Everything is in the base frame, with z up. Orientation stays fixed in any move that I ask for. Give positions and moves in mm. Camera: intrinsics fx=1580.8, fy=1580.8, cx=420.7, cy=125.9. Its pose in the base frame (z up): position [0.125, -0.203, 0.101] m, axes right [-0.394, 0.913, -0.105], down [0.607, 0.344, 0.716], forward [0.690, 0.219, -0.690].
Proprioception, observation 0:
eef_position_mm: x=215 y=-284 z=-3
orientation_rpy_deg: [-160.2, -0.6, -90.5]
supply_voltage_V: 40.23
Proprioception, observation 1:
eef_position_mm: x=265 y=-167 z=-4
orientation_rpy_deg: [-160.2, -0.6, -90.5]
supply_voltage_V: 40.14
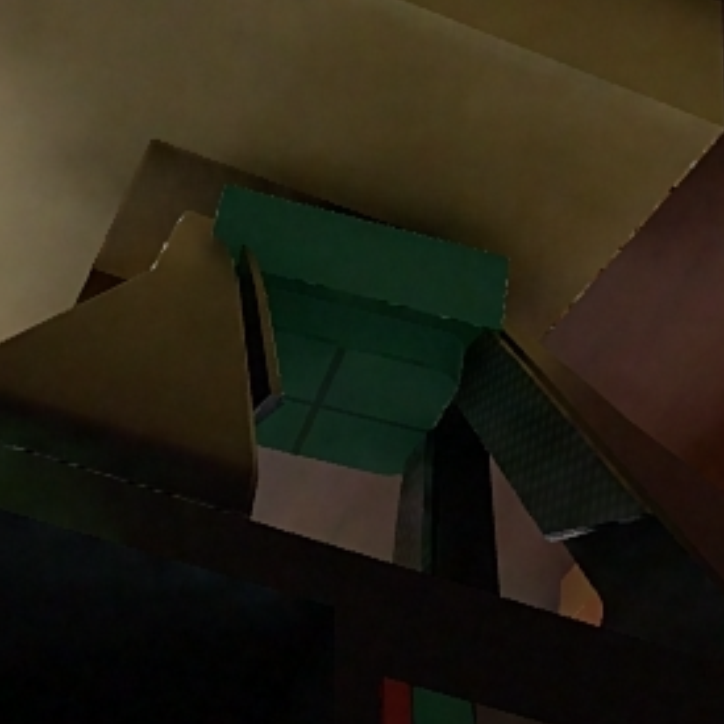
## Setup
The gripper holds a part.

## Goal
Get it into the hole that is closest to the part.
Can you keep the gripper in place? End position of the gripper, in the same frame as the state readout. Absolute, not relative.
x=265 y=-167 z=-4
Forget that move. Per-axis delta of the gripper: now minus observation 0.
x=50 y=117 z=-1
